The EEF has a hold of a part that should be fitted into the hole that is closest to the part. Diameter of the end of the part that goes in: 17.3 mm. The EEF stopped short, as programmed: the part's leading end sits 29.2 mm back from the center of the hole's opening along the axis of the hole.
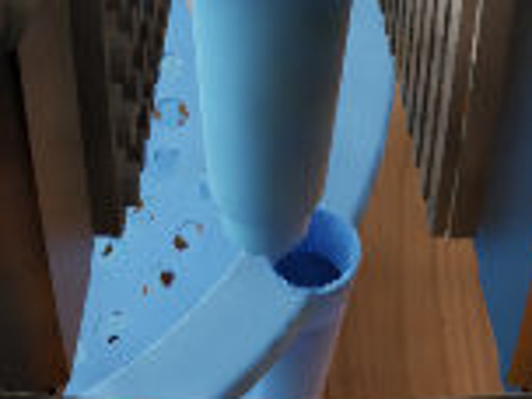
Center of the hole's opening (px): (310, 248)
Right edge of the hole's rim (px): (354, 251)
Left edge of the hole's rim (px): (267, 244)
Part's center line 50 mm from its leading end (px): (269, 86)
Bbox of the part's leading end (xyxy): [222, 179, 309, 258]
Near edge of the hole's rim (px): (307, 288)
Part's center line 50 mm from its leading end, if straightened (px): (269, 86)
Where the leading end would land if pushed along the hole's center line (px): (264, 269)
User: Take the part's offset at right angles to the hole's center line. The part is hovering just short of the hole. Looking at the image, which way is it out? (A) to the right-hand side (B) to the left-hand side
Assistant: B
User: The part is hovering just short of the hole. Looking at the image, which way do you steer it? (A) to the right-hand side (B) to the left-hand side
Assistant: A
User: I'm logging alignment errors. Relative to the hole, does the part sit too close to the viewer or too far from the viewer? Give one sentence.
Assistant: It sits too close to the viewer.
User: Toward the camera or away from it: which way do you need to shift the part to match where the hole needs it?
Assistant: Away
